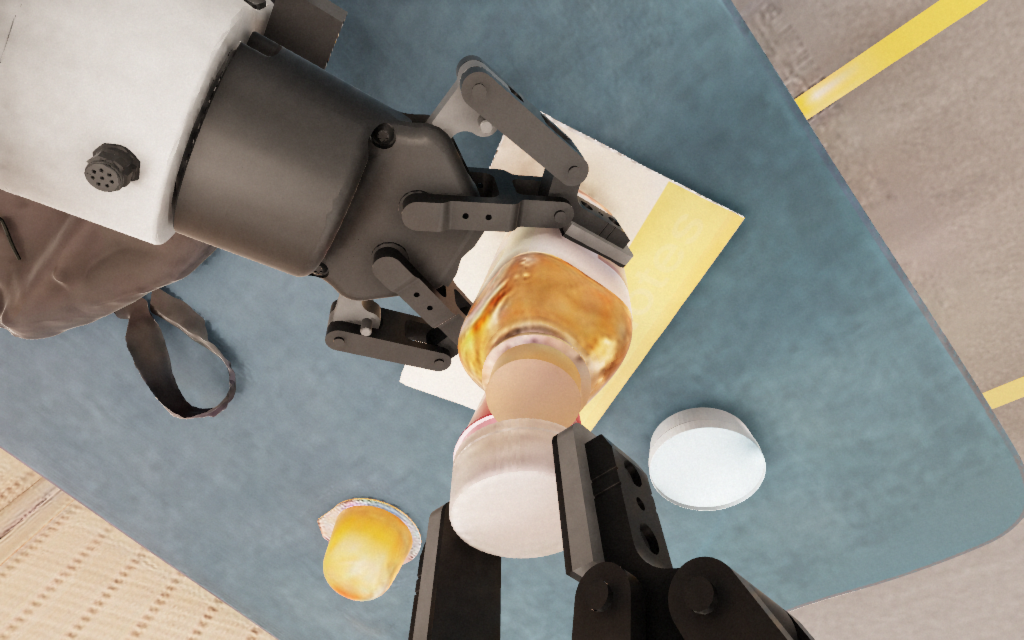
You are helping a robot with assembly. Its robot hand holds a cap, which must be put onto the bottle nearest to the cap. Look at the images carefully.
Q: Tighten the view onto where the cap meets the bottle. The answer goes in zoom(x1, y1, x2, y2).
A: zoom(350, 320, 650, 620)
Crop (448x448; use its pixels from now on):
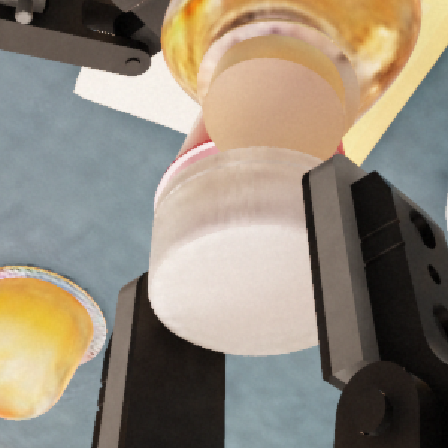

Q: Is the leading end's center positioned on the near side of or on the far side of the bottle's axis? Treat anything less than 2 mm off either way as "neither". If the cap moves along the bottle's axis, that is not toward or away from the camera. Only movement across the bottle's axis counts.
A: neither

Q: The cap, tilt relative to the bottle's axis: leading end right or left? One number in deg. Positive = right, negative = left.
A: -10

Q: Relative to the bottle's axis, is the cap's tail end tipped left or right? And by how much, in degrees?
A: right, 10 degrees

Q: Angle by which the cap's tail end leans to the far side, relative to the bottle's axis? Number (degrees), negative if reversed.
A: +7

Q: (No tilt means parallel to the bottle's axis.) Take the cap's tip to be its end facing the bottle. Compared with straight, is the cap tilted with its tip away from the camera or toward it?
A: It's tilted with its tip toward the camera.
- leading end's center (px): (257, 217)
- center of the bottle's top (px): (273, 119)
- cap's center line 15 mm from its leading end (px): (260, 288)
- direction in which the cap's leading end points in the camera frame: [-0.02, -0.59, 0.81]
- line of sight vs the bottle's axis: 37 degrees
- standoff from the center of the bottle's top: 30.5 mm
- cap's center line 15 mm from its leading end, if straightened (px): (246, 279)
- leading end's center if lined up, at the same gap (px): (256, 217)
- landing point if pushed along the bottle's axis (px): (273, 120)
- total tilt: 12 degrees
